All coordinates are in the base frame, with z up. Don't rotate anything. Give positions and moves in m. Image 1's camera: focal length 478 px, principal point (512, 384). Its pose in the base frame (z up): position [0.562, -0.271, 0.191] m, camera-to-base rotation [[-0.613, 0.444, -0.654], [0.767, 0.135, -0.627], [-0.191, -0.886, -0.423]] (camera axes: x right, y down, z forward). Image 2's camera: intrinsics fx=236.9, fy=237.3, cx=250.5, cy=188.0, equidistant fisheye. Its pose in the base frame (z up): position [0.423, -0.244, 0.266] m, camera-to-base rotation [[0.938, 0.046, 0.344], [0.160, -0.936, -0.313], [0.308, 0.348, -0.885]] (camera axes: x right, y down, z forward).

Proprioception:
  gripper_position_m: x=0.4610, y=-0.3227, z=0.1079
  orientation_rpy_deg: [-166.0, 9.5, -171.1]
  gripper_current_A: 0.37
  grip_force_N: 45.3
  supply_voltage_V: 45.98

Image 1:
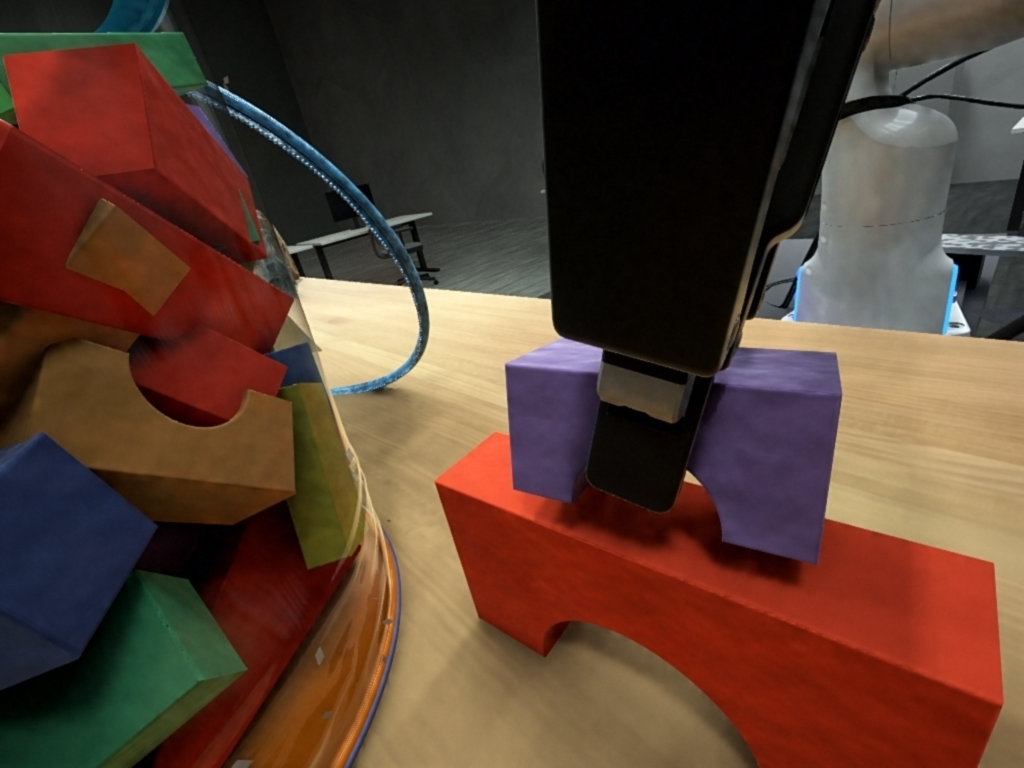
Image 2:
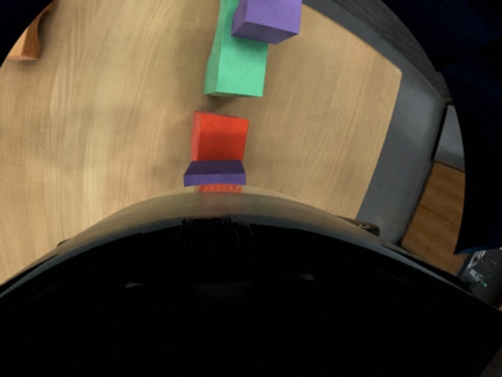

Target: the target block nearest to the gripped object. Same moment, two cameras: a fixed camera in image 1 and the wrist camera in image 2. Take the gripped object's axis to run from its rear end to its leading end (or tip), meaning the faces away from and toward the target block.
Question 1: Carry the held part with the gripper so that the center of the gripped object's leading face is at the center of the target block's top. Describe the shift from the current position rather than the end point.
x=-0.0001, y=-0.0054, z=-0.0104
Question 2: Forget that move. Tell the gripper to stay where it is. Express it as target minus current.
x=0.0000, y=0.0000, z=0.0000
